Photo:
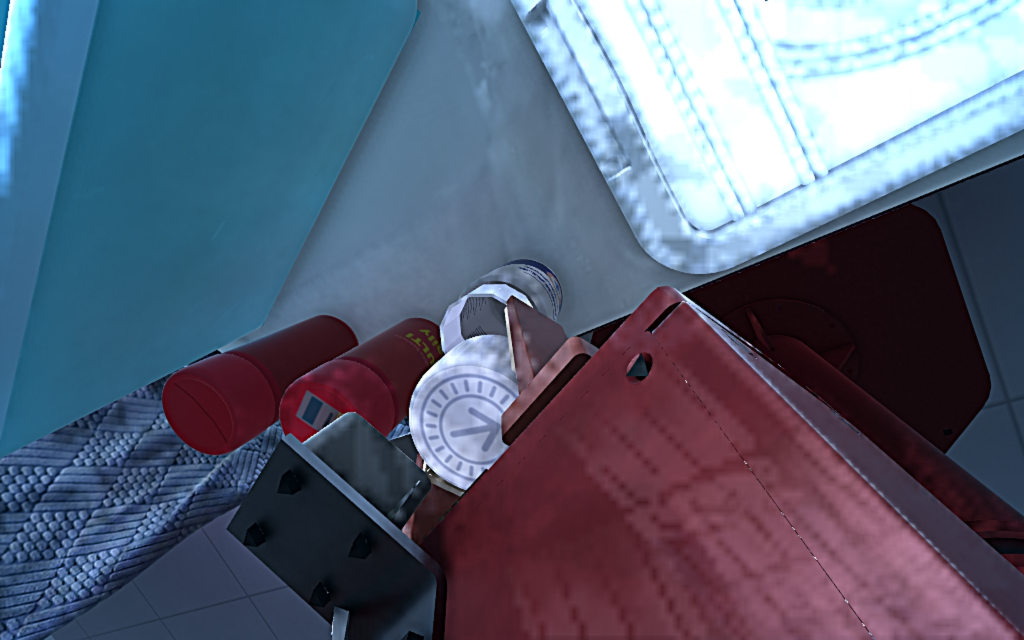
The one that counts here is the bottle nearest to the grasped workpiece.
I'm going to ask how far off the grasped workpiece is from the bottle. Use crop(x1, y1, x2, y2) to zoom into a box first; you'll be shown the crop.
crop(410, 220, 660, 470)
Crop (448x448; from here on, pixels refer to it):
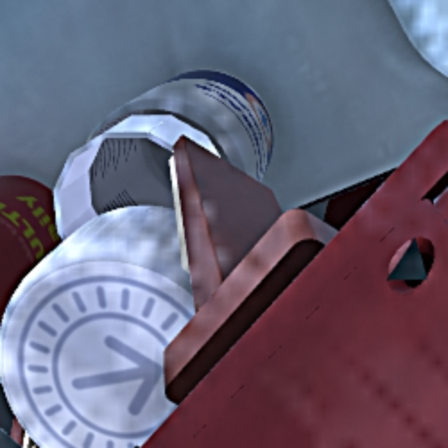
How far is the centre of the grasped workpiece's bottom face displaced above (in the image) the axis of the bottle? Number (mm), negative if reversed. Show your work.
Leading end at (155, 317), bottle at (132, 213)
Gap along the axis ≈ 30.7 mm
Pushed straight on, it lands at (190, 260)
Its miss has a component of 41.9 px toward the bottom of the picture
Scale that way ≈ 3.97 px/mm
Offset = 41.9 / 3.97 = 10.6 mm
Answer: -10.6
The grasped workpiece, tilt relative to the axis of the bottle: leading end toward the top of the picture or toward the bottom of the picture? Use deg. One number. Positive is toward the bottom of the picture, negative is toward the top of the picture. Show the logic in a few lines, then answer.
Leading end at (155, 317)
20 mm back along its center line: (124, 366)
If it were straight, that would be at (124, 368)
The difference has a component of 2.3 px toward the top of the picture
At about 5.15 px/mm, that's 2.3 / 5.15 = 0.4 mm
Its rear end leans asin(0.4 / 20) = 1° that way, so its leading end points toward the bottom of the picture
Answer: 1
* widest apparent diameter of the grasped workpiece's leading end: 236 px
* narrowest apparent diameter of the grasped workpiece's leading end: 207 px
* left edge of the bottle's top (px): (53, 207)
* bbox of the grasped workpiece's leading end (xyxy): [46, 204, 272, 422]
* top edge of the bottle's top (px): (131, 130)
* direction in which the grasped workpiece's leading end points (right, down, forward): [0.24, -0.25, 0.94]
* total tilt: 1 degree
